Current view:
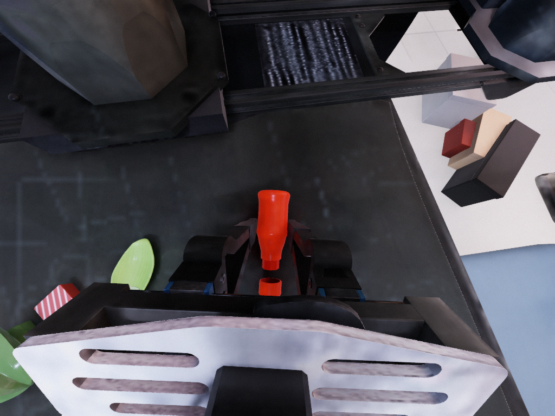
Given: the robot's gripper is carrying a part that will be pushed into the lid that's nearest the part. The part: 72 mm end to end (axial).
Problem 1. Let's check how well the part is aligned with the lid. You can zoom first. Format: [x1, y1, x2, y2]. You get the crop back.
[220, 200, 320, 300]
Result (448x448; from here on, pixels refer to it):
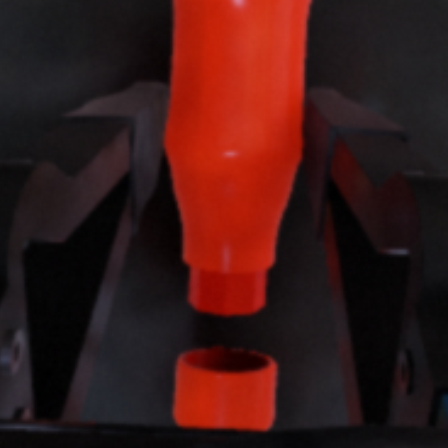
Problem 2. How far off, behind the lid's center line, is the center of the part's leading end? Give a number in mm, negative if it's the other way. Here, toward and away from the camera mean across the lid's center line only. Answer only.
1.5
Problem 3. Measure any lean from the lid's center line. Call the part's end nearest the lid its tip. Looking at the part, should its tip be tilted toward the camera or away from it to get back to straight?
toward
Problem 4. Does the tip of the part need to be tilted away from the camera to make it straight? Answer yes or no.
no
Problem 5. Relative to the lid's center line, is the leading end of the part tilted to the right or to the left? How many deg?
0.5 deg right
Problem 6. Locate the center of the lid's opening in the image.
(227,360)
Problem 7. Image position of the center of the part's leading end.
(226,303)
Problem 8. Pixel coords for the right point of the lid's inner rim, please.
(269,362)
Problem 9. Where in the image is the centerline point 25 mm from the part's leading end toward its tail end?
(232,183)
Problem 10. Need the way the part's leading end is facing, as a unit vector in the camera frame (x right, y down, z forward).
[-0.05, 1.00, -0.02]
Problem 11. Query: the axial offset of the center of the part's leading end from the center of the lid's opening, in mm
10.9
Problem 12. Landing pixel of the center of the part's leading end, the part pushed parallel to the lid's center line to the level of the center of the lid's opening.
(223,357)
